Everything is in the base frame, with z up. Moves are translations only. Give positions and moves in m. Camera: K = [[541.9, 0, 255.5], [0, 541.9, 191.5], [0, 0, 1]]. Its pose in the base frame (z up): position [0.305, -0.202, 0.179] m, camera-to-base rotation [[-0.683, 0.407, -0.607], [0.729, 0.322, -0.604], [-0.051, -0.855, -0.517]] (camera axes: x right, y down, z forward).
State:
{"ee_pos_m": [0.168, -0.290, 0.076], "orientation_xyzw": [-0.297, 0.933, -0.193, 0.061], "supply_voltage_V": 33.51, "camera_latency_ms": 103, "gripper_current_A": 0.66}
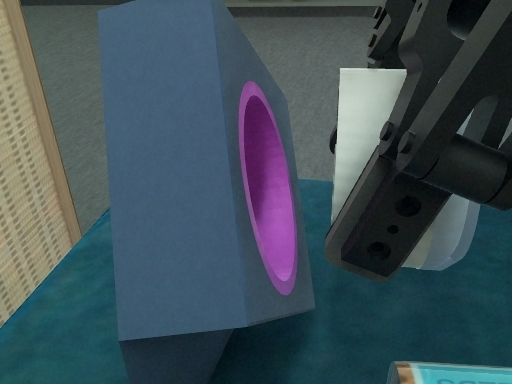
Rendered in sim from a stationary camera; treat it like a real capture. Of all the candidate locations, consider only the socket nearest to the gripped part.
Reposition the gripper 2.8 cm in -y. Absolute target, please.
[0.168, -0.318, 0.076]
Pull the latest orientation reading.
[-0.297, 0.933, -0.193, 0.061]
